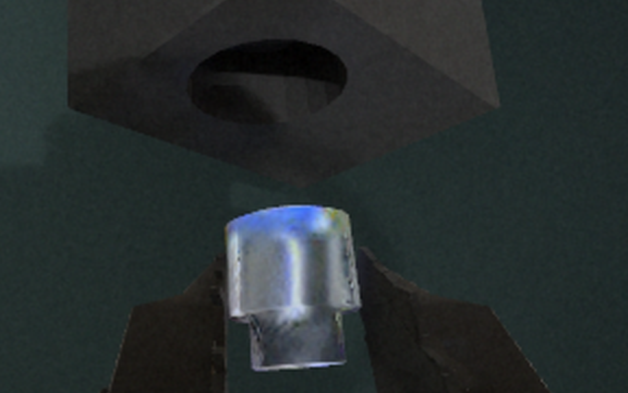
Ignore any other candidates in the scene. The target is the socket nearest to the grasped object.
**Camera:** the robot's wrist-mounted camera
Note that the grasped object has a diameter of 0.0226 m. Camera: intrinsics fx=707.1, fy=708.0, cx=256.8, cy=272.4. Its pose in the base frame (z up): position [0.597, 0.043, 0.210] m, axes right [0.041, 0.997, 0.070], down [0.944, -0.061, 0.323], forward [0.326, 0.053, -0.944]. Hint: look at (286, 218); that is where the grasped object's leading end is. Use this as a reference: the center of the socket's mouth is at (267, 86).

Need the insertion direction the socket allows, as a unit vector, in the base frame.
[-0.83, 0.00, -0.56]
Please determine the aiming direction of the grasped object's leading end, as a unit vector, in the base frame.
[-0.87, -0.01, -0.49]
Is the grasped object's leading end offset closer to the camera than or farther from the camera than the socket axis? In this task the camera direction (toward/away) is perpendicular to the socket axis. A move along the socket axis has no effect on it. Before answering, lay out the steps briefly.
Leading end at (286, 218), socket at (267, 86)
Gap along the axis ≈ 21.0 mm
Pushed straight in, it lands at (277, 111)
Its miss has a component of 26.2 px farther from the camera
Scale that way ≈ 2.78 px/mm
Offset = 26.2 / 2.78 = 9.4 mm
Final answer: Farther
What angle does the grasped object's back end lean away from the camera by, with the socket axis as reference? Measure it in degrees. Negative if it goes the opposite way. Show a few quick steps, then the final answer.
If it were straight, the grasped object would be seen about 71° from end-on
It's seen about 75° from end-on
Its back end leans 75 - 71 = 4° farther from the camera, so its leading end points closer to the camera
Final answer: 4
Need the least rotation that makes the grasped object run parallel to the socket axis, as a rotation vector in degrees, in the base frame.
[0, -5, 0]
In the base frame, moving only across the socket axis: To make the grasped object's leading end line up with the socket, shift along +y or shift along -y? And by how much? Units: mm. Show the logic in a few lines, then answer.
Move right ≈ -1.4 mm, along [-0.06, 1.00, 0.08]
Move farther from the camera ≈ -9.5 mm, along [0.56, 0.10, -0.82]
y: -1.4 × 1.0 + -9.5 × 0.1 = -2.4 mm
Final answer: 2.4 mm -y
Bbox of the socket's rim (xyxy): [187, 39, 347, 124]
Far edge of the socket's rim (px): (271, 123)
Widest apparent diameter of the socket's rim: 161 px
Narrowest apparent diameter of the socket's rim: 83 px
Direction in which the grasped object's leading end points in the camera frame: [-0.08, -0.98, 0.18]
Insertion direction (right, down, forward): [-0.07, -0.96, 0.26]
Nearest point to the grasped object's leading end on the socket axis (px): (277, 200)
